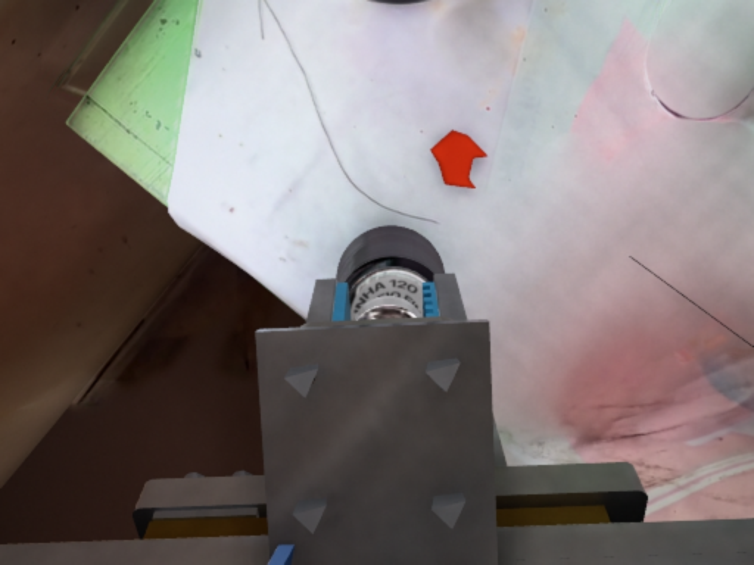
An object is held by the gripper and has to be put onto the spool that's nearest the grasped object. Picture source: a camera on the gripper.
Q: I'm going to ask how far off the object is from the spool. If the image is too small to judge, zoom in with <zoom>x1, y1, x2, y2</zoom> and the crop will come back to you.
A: <zoom>290, 260, 480, 450</zoom>
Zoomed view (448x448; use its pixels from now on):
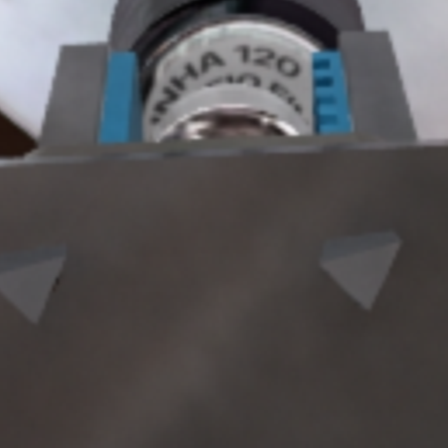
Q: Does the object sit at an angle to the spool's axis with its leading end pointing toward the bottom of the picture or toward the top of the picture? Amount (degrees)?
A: Unclear from this view: somewhere between 16.0° up and 12.0° down. A closer look or another angle would help.
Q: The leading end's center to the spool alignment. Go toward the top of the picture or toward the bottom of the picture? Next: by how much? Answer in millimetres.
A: 0 mm
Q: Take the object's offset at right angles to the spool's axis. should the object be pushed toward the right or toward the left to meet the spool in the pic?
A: toward the right
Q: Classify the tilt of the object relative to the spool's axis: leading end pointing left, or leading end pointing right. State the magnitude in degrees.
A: Unclear from this view: probably between 18.0° left and 10.0° right. A closer look or another angle would help.
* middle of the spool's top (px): [242, 139]
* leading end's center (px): [232, 162]
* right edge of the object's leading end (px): [318, 163]
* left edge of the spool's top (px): [120, 139]
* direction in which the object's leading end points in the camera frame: [0.02, -0.32, 0.95]
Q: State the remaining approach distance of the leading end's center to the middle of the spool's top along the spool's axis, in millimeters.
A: Hard to tell from nearly end-on: about 0 to 18 mm. A side view would help.
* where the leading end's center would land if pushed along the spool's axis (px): [231, 143]
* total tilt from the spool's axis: 11.9°
